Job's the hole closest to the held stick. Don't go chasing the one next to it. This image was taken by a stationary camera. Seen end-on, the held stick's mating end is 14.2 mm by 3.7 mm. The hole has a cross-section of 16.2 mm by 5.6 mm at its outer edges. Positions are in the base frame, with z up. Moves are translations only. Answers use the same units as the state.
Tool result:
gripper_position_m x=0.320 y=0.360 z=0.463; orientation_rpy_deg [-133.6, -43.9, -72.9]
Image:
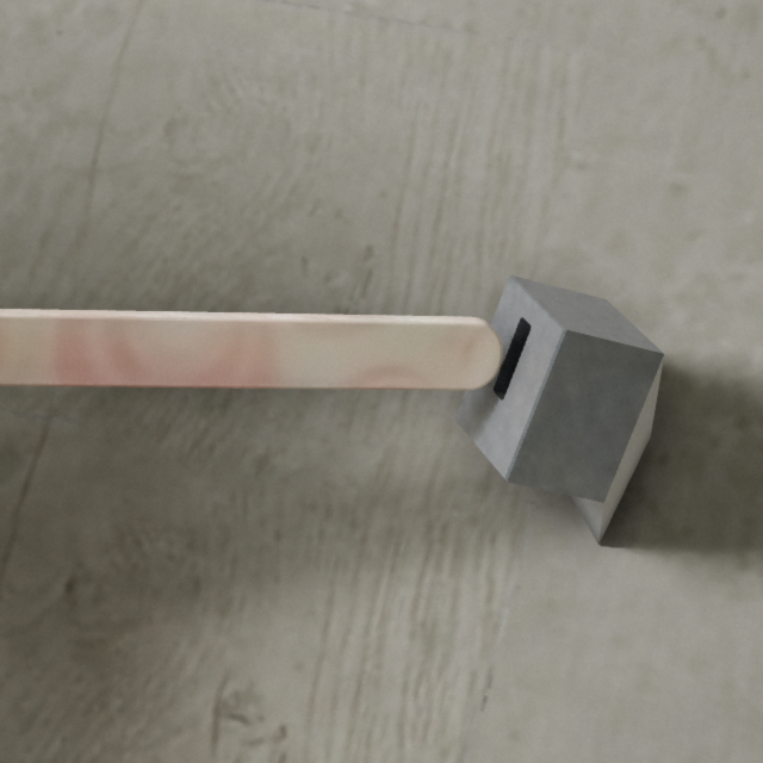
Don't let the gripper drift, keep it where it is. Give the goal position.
x=0.320 y=0.360 z=0.463
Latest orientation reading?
[-133.6, -43.9, -72.9]
